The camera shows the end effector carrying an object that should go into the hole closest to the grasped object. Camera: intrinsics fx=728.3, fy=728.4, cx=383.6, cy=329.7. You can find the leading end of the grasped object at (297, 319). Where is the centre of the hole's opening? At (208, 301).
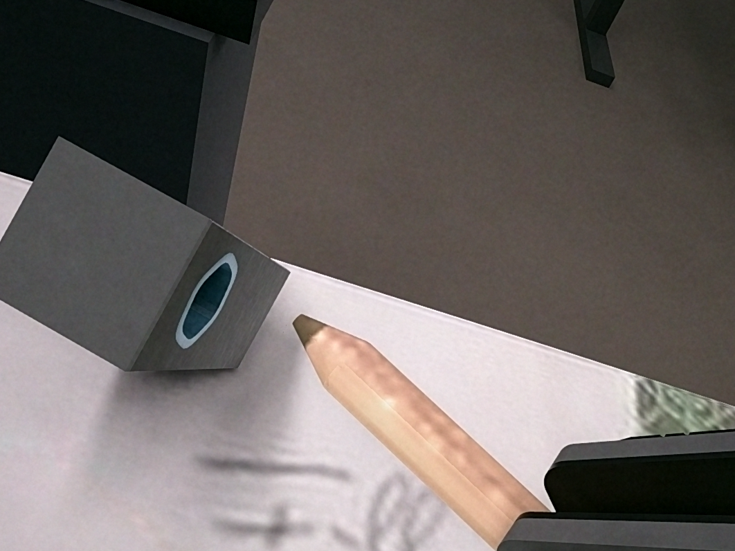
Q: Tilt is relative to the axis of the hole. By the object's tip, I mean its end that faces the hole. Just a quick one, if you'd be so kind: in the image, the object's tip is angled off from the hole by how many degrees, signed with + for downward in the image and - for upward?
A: -14°
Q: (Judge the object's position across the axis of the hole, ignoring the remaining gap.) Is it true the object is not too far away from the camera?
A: Yes
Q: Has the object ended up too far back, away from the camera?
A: No
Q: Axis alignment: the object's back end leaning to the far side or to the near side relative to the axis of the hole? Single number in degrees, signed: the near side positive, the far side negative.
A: 3
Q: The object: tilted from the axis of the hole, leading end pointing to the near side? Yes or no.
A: No
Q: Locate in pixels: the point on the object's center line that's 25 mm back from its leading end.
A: (396, 412)
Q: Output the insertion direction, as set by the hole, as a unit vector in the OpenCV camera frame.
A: [-0.87, -0.48, 0.08]
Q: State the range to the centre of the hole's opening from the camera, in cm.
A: 14.9 cm
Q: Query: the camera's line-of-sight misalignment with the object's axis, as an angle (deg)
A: 77
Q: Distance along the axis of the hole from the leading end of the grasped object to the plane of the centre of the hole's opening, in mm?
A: 19.4 mm
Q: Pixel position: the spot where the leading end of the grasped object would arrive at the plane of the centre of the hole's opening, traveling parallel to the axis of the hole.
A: (207, 269)
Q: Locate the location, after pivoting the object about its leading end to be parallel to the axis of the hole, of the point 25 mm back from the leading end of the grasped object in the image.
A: (416, 385)
